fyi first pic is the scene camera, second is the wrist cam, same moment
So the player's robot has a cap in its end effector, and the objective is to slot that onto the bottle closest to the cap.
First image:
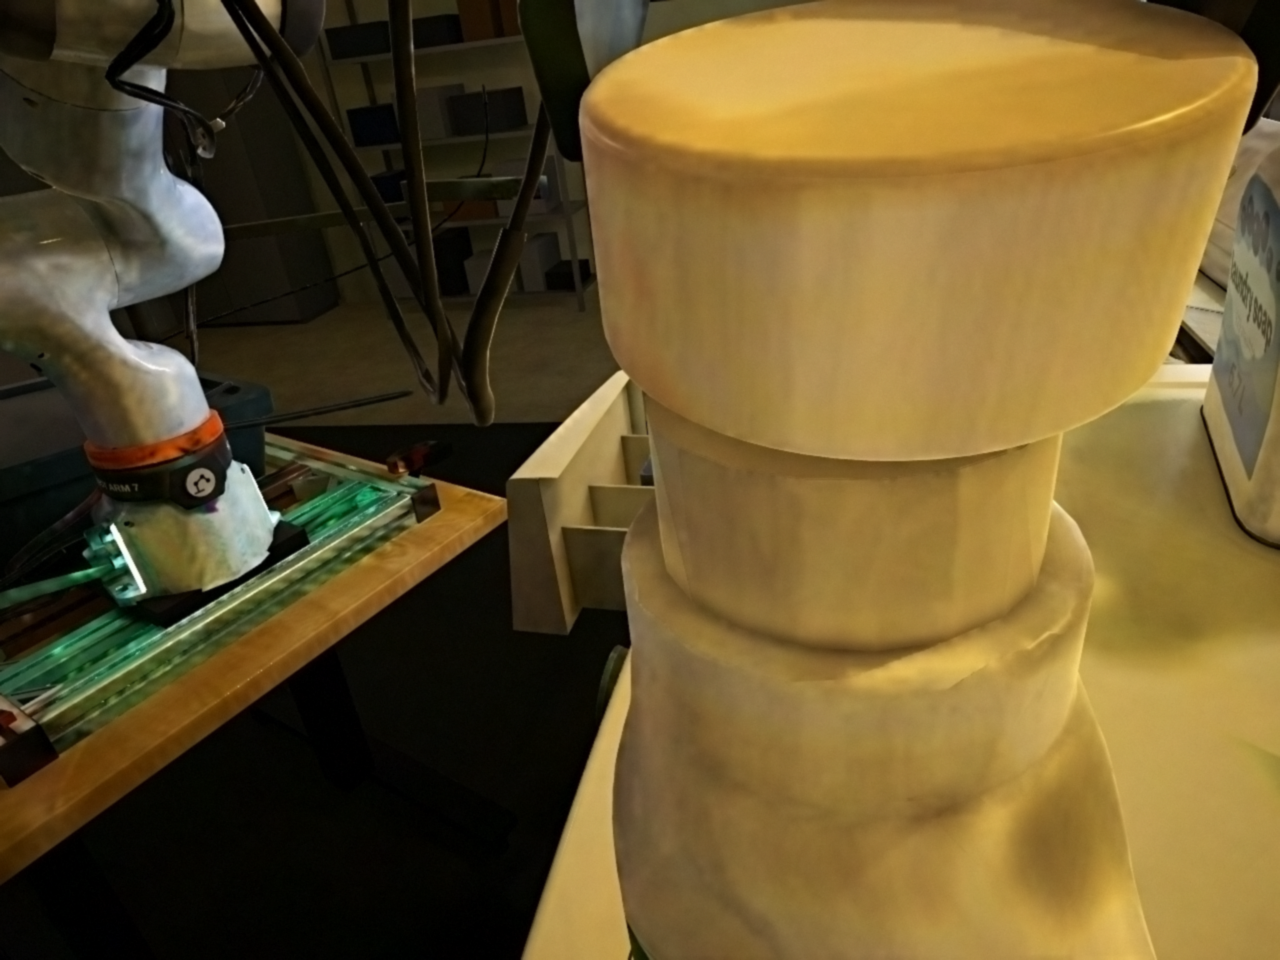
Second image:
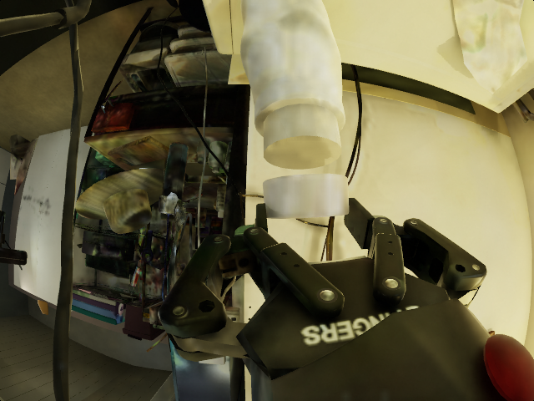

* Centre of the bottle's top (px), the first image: (844, 382)
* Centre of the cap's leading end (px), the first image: (865, 302)
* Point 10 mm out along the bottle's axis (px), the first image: (845, 312)
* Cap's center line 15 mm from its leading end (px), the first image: (875, 174)
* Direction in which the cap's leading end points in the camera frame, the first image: [0.11, 0.76, 0.64]
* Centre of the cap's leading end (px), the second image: (305, 179)
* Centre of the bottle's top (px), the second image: (302, 155)
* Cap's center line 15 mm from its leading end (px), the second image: (306, 200)
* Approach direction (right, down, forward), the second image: [-0.01, -0.97, 0.24]
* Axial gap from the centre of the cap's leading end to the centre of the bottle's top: 14.5 mm
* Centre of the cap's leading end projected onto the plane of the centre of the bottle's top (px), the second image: (303, 161)
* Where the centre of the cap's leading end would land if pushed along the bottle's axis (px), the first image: (863, 415)

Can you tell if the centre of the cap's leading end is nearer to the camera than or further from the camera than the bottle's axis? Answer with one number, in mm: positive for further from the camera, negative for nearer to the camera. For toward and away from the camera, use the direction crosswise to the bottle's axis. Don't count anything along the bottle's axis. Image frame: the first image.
-10.9

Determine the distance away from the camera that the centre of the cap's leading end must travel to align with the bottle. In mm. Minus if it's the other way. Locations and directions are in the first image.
10.9

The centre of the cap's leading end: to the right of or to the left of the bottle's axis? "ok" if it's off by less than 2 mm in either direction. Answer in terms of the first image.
Right

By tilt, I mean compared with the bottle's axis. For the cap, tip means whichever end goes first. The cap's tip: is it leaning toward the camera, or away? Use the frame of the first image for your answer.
away

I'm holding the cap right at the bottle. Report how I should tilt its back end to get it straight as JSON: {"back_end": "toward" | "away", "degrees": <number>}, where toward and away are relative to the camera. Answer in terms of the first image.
{"back_end": "away", "degrees": 11}

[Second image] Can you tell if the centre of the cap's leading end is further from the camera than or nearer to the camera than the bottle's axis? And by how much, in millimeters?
11.2 mm further

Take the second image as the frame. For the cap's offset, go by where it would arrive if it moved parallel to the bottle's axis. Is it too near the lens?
No
